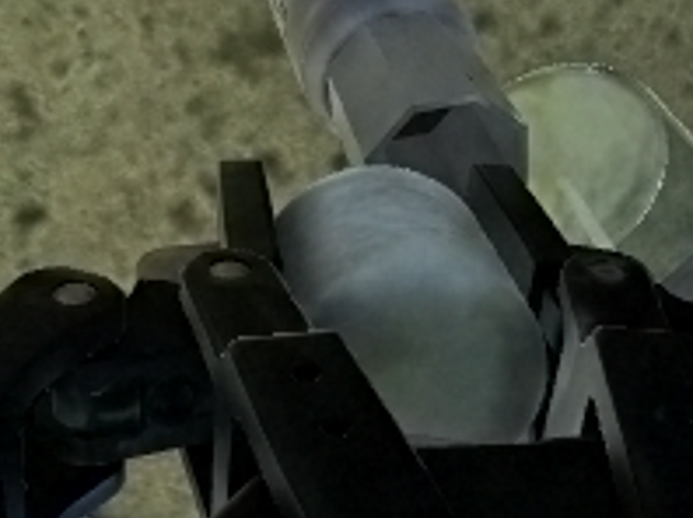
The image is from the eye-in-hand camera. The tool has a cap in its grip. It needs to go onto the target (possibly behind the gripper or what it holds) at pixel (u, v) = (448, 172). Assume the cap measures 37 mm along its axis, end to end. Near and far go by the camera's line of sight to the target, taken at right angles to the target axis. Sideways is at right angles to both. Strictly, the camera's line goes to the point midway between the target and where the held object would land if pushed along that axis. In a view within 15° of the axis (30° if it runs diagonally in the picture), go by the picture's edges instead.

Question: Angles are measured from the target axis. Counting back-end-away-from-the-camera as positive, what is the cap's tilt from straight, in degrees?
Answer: -13 degrees
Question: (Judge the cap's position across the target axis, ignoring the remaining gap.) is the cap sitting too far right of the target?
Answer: no
